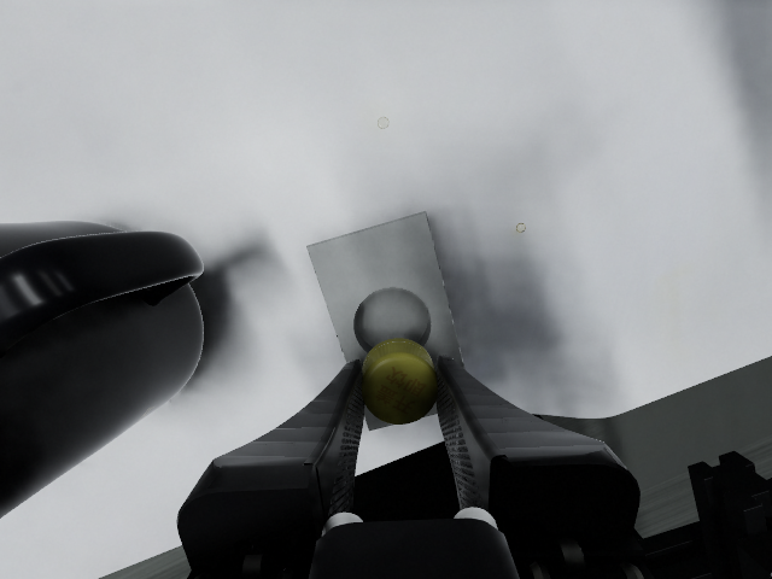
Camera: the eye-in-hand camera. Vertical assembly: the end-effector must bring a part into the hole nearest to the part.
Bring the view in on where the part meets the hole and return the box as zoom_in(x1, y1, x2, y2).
zoom_in(250, 270, 490, 510)
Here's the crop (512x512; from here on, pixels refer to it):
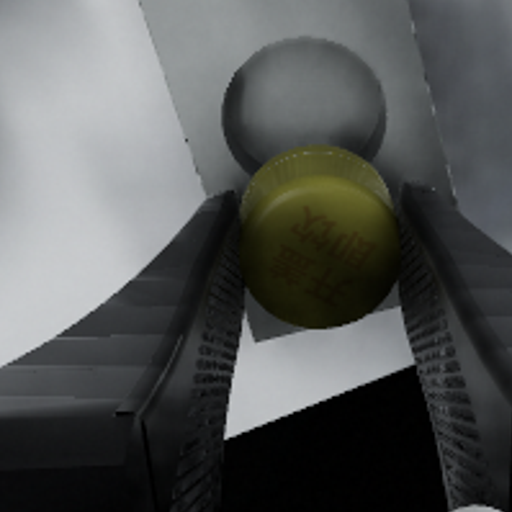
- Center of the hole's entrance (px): [304, 118]
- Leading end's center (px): [316, 215]
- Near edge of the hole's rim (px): [297, 37]
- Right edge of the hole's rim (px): [387, 111]
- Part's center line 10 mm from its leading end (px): [319, 240]
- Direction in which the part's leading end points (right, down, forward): [-0.01, -0.18, 0.98]
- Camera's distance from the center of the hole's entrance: 12.9 cm
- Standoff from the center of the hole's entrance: 5.2 mm
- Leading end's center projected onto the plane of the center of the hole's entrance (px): [315, 204]
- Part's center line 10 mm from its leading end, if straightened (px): [318, 241]
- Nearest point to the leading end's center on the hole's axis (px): [305, 126]
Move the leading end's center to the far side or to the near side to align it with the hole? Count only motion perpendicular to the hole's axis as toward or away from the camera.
Near side
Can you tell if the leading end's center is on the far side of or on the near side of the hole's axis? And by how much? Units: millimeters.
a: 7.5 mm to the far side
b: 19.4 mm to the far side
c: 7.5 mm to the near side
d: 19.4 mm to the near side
b
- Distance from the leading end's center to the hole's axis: 19.5 mm
